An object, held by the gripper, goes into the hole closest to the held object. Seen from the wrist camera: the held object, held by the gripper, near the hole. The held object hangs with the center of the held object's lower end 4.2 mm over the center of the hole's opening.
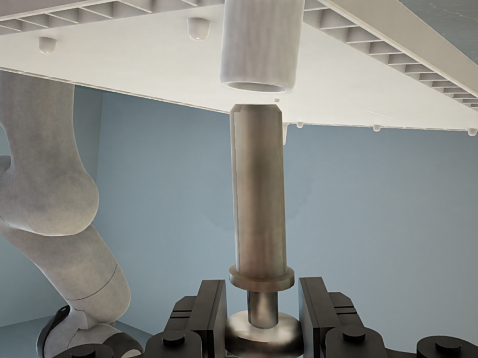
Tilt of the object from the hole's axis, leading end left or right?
left

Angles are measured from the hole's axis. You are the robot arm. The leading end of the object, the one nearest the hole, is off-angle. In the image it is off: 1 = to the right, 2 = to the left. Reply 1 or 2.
2

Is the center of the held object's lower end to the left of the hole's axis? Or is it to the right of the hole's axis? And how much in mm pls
right, 0.1 mm

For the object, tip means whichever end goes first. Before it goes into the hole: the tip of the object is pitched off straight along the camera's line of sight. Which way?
Toward the lens

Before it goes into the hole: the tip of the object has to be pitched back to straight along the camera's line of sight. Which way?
Away from the lens

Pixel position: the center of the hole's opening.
(256, 87)

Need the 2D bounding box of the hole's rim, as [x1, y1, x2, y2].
[228, 82, 285, 91]

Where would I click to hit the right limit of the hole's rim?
(285, 90)

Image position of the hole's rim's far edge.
(256, 91)

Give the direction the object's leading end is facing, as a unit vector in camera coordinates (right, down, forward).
[-0.01, -0.97, -0.24]

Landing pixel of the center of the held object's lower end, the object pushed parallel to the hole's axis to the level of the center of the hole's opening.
(256, 86)

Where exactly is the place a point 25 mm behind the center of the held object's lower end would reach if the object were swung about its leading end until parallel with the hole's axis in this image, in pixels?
(246, 197)
